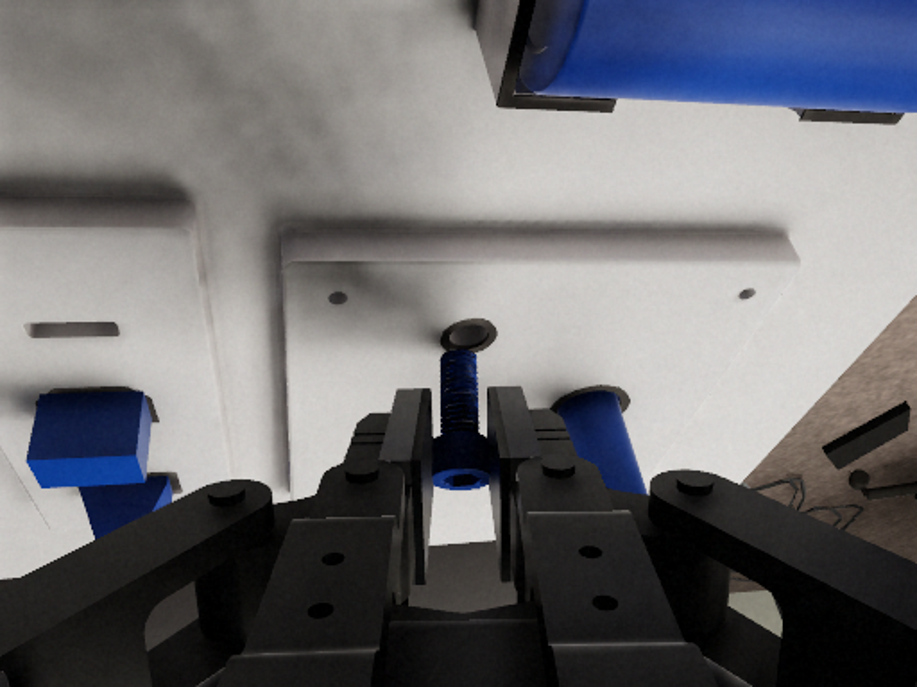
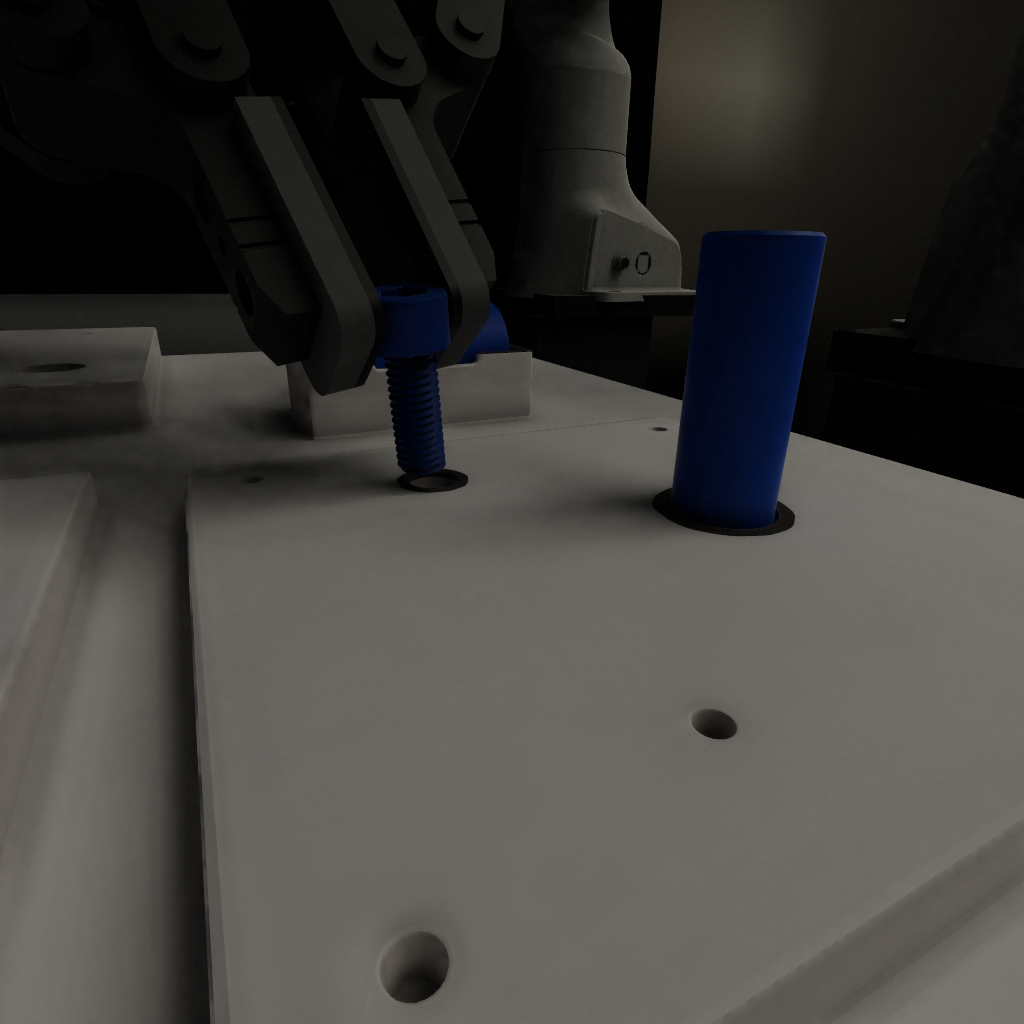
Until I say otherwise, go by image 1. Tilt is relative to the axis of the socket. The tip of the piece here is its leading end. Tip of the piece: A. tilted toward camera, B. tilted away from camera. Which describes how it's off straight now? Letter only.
A
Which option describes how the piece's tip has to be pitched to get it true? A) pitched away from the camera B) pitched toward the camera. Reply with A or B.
A
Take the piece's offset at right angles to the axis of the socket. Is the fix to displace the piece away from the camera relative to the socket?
No
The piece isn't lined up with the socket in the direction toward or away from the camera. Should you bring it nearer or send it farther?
Nearer
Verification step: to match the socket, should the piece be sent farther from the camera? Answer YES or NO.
NO
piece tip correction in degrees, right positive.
-8
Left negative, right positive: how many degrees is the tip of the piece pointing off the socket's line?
8°
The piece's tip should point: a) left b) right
a
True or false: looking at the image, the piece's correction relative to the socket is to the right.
True
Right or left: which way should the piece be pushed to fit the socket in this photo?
It should be pushed to the right.
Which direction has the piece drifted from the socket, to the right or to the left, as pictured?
It has drifted to the left.
